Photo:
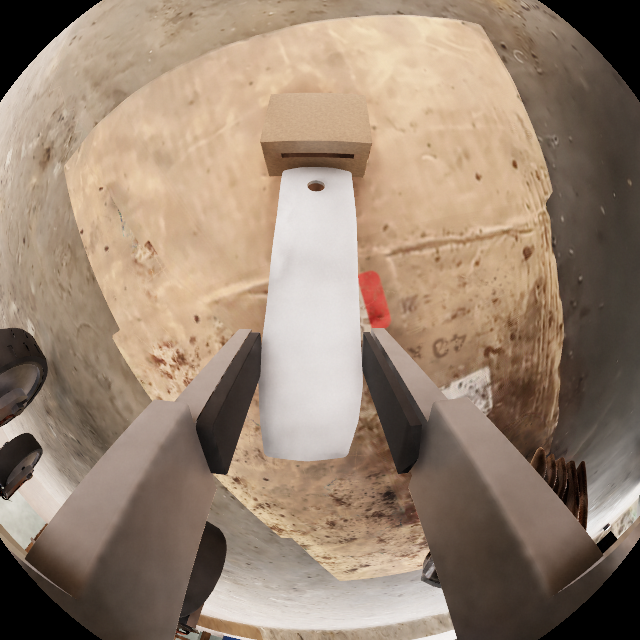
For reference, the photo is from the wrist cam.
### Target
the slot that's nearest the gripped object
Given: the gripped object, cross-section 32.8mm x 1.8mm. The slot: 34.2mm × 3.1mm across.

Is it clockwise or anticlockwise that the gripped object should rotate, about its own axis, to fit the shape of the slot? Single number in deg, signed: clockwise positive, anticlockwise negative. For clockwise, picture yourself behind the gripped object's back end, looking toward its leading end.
-0.7
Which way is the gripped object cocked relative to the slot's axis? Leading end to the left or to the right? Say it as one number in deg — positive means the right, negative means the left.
0.6
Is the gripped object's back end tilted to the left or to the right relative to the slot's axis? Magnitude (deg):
0.6° left
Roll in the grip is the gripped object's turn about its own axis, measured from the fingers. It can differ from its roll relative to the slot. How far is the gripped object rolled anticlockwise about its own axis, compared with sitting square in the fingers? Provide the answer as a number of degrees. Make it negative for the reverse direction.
-0.1
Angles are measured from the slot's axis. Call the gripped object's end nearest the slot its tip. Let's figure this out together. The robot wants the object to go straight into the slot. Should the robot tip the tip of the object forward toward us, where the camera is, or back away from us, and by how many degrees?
Forward toward us, 13.4 degrees.
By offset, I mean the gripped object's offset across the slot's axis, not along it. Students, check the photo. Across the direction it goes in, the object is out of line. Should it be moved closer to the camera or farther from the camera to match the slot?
Closer
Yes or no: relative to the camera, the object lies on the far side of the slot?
Yes
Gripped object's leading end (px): (318, 168)
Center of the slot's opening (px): (317, 155)
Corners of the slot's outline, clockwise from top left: (280, 153), (354, 154), (353, 158), (281, 157)
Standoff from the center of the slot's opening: 3 mm
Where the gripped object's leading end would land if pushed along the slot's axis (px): (318, 164)
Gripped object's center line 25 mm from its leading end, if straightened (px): (316, 210)
